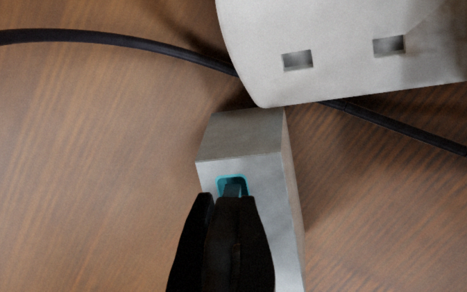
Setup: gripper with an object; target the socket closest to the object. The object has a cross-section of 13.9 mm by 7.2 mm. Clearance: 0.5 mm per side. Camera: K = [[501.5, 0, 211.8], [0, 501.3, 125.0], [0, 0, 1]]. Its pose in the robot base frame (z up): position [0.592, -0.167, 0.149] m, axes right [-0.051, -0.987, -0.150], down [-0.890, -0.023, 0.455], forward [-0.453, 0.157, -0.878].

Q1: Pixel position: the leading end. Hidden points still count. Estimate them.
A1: (233, 203)
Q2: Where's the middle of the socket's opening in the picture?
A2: (235, 199)
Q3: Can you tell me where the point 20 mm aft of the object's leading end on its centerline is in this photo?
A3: (226, 238)
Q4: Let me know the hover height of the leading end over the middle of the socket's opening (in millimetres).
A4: 2.3
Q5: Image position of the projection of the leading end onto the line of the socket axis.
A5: (234, 203)
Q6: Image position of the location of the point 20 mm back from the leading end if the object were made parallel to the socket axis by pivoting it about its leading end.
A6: (224, 251)
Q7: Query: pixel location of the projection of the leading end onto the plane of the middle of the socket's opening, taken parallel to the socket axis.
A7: (234, 198)
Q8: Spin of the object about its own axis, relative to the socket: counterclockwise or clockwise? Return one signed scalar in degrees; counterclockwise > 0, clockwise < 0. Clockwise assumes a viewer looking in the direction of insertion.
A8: -9
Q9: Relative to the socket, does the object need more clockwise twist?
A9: No.
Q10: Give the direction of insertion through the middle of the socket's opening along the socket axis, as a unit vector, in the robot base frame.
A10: [0.00, 0.00, -1.00]
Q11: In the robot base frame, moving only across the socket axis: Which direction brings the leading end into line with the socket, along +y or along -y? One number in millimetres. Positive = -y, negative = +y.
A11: 0.2
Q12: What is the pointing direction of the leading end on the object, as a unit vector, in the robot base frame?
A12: [-0.19, 0.04, -0.98]
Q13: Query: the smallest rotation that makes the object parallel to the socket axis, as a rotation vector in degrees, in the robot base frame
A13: [-2, -11, 0]
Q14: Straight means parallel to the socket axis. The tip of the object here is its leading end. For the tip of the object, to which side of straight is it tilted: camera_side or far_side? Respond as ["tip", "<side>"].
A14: ["tip", "far_side"]
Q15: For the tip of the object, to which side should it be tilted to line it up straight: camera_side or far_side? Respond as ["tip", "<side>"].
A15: ["tip", "camera_side"]
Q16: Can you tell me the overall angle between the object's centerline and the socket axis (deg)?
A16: 11
